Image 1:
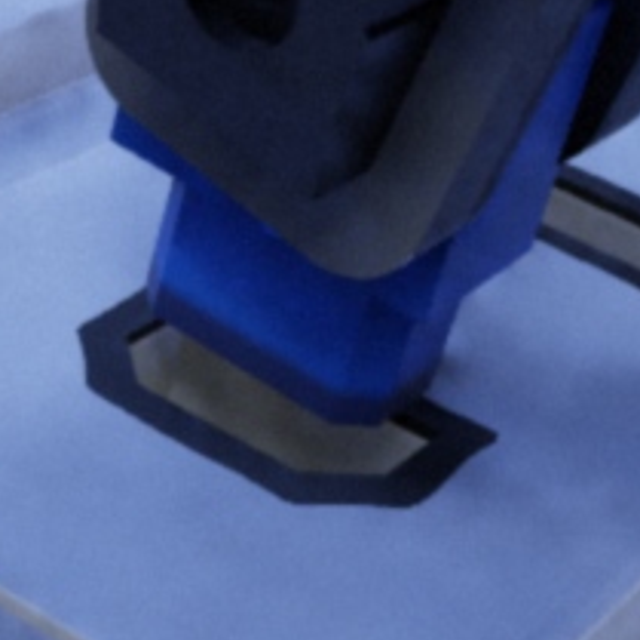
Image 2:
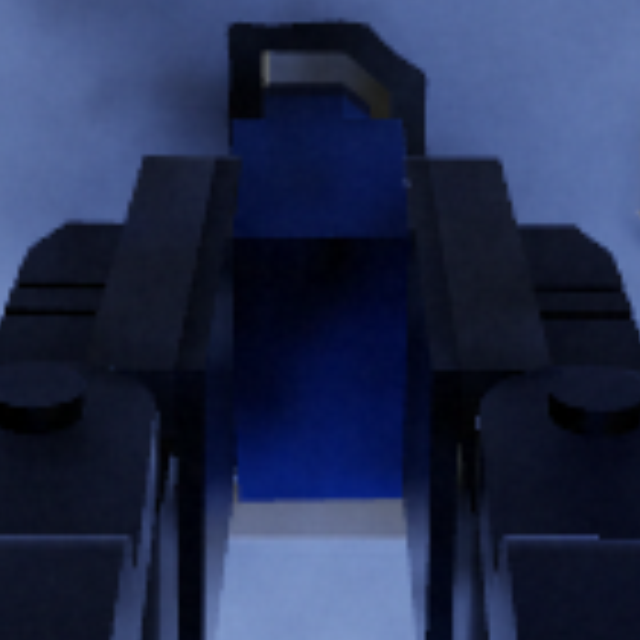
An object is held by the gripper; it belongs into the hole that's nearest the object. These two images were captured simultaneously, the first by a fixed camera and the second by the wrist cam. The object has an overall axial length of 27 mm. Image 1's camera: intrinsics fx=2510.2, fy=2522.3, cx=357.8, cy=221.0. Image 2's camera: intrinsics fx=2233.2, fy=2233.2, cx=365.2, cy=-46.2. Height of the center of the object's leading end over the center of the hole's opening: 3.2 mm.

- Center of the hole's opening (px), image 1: [265, 393]
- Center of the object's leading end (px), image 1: [277, 343]
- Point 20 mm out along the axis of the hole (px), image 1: [333, 87]
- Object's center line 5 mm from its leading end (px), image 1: [298, 273]
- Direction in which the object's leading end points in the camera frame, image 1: [-0.26, 0.82, 0.51]
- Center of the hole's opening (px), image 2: [324, 153]
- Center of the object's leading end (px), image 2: [319, 177]
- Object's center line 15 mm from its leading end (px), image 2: [319, 279]
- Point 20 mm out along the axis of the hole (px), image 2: [319, 307]
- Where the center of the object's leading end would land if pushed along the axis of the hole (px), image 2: [320, 155]
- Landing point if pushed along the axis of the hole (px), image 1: [266, 390]

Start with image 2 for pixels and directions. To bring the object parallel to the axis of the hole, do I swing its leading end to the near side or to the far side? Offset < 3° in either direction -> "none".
Near side

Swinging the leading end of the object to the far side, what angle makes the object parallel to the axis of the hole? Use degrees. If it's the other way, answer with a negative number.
-5

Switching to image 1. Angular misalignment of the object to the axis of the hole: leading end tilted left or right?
Left

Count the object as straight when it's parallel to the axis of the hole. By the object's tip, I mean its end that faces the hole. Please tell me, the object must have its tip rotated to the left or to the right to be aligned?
To the right.
